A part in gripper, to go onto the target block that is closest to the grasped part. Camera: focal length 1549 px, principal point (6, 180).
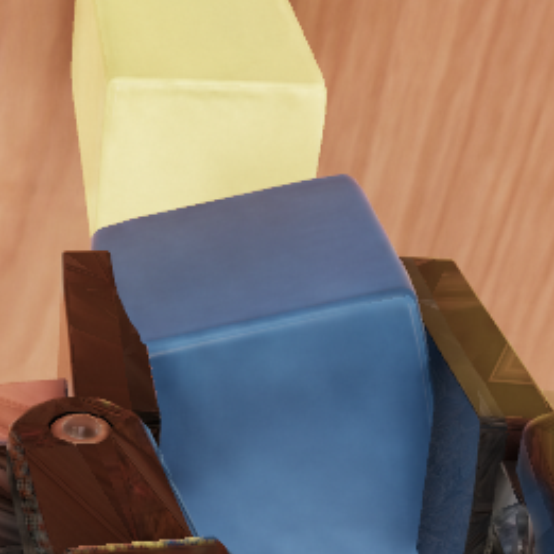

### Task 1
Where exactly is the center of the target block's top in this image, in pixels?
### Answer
(208, 182)
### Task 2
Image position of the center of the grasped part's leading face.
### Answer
(241, 314)
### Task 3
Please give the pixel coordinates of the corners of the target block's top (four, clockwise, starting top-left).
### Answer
(106, 80), (332, 86), (302, 277), (92, 272)
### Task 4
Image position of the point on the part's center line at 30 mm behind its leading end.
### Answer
(282, 458)
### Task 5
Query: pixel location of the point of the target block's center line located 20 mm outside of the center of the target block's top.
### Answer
(229, 263)
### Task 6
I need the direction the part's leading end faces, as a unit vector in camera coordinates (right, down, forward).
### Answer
[0.01, -0.38, 0.93]
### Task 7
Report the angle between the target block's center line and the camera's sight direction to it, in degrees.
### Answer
30.7 degrees
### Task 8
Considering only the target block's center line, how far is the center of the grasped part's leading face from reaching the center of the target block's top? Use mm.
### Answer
34.1 mm
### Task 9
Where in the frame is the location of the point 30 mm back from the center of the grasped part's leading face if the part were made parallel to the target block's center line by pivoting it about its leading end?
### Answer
(288, 491)
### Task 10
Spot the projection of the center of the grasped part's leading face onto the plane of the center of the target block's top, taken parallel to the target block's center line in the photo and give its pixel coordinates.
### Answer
(203, 167)
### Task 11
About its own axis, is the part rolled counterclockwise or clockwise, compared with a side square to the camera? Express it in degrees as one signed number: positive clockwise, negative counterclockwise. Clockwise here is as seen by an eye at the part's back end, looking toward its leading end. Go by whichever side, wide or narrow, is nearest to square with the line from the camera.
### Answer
3.6
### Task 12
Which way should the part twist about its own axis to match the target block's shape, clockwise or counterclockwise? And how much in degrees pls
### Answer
clockwise, 15.6 degrees
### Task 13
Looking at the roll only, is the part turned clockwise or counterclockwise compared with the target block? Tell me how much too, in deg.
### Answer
counterclockwise, 15.6 degrees
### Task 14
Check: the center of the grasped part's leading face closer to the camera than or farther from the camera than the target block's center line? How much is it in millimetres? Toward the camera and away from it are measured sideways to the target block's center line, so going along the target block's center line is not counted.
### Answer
closer, 2.4 mm
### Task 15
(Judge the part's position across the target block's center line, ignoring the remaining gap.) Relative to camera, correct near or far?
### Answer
Far
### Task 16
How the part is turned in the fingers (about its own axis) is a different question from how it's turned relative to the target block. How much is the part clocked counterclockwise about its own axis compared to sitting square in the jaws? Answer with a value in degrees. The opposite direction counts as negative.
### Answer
15.2
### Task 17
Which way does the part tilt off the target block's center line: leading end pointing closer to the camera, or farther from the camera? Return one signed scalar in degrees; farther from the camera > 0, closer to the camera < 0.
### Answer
7.6
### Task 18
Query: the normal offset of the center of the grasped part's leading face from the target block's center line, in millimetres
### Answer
2.4 mm
